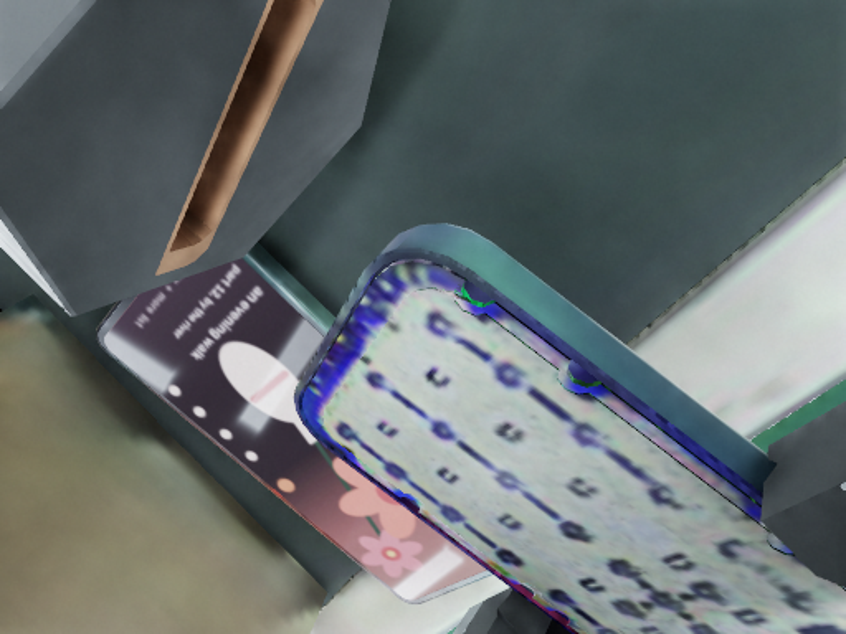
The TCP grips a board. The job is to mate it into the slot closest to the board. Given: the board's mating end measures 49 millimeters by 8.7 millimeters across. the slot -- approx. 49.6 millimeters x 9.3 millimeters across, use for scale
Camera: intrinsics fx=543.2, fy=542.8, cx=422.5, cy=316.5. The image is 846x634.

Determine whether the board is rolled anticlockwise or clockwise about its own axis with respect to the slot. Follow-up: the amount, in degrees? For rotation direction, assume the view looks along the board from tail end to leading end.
15° anticlockwise

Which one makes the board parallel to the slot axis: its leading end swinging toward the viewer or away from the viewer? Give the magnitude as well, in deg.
6° away

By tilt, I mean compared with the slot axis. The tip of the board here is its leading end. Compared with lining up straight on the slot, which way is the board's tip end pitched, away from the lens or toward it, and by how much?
Toward the lens, 6°

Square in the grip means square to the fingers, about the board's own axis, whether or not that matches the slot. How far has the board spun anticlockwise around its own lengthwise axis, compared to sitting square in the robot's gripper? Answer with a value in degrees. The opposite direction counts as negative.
+9

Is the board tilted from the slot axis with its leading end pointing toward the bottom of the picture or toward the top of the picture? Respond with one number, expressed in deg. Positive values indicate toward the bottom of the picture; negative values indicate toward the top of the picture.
+6

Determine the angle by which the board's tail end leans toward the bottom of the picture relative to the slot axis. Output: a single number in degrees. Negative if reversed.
-6

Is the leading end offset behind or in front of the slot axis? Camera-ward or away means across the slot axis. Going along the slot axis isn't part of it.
in front

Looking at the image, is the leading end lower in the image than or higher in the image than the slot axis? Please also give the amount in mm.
10.5 mm lower

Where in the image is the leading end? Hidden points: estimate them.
(337, 321)

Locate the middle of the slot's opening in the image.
(238, 134)

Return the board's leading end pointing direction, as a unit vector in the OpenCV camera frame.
[-0.80, -0.60, -0.02]

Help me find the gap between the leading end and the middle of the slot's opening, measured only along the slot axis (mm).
34.5

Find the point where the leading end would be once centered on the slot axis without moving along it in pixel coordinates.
(395, 276)

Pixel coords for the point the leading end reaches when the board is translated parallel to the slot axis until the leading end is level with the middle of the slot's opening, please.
(164, 160)

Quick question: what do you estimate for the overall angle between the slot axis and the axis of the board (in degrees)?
8
